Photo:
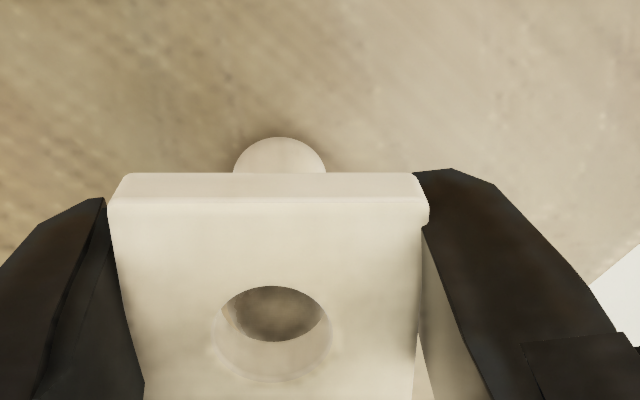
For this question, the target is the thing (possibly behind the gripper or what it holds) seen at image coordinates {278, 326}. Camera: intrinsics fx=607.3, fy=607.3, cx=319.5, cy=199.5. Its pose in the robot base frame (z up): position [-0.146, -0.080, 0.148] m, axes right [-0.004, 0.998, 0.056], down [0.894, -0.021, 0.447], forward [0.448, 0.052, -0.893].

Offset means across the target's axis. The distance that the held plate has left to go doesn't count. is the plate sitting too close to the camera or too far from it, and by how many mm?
too close to the camera, 9 mm

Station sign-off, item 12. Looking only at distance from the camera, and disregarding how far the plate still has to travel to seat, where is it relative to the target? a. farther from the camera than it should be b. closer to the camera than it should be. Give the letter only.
b

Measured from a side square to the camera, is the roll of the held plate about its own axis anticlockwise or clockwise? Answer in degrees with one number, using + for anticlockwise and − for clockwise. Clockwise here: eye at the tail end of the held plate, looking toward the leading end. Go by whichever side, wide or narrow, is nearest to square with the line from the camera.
+3.2

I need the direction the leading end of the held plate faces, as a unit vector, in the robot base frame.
[0.00, 0.01, -1.00]

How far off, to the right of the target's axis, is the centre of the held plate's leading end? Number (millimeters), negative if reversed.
-1

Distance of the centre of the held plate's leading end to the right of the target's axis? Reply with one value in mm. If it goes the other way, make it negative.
-1

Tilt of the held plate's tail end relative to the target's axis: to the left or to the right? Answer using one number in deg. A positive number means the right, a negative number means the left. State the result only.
-0.6

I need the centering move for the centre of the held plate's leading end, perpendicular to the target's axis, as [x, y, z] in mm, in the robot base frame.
[9.3, 0.2, 0.0]

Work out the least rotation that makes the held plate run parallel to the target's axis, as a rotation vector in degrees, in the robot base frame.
[-1, 0, 0]

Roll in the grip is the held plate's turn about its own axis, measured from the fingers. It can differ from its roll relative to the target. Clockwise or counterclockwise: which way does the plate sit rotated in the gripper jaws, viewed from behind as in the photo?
Clockwise
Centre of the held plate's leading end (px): (276, 296)
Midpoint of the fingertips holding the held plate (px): (274, 245)
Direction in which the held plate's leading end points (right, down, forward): [-0.05, -0.45, 0.89]
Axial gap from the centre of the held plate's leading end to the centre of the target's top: 4 mm
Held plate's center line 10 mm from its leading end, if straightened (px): (275, 336)
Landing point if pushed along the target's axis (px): (276, 282)
